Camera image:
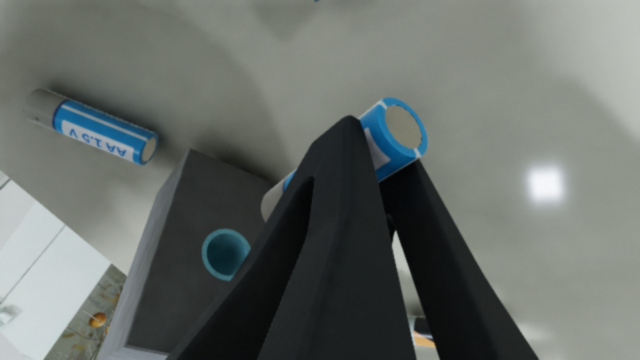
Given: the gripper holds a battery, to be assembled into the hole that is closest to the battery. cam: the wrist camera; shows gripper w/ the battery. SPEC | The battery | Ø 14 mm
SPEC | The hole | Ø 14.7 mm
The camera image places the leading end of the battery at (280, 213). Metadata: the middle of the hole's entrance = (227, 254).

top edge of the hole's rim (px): (229, 233)
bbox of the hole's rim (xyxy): [206, 233, 247, 275]
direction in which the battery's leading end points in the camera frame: [-0.56, 0.41, 0.72]
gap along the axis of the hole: 34.5 mm
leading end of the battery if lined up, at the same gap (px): (276, 218)
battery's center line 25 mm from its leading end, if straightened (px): (330, 176)
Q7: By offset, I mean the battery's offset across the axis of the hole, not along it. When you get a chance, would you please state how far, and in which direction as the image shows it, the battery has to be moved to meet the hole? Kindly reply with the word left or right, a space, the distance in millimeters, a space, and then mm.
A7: left 1.0 mm
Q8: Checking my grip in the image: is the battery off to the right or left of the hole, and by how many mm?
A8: Right, 1.0 mm
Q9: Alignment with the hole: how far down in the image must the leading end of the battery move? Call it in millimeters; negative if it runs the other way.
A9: 1.9
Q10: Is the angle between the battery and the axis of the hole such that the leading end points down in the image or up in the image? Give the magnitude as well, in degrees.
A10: 0.2° up
